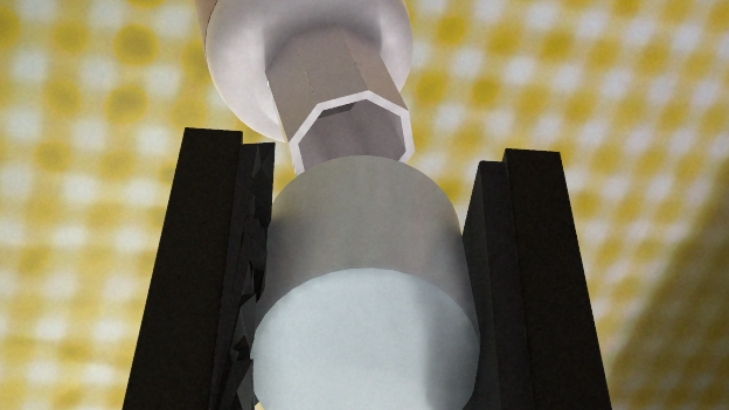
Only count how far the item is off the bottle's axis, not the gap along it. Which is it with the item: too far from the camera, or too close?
Too close to the camera, 7.7 mm.
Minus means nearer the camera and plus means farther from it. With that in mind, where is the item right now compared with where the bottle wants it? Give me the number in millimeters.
-7.7 mm
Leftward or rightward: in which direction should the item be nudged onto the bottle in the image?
Rightward
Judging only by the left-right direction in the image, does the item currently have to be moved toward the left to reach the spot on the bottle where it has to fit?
No
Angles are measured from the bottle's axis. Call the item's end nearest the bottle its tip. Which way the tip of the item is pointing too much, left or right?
It points too much to the right.
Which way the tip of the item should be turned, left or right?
It should be turned to the left.
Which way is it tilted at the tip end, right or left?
right
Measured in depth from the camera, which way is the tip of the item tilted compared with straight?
Away from the camera
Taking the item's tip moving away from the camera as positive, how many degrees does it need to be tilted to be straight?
-12°
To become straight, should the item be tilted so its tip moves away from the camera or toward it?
It should be tilted so its tip moves toward the camera.
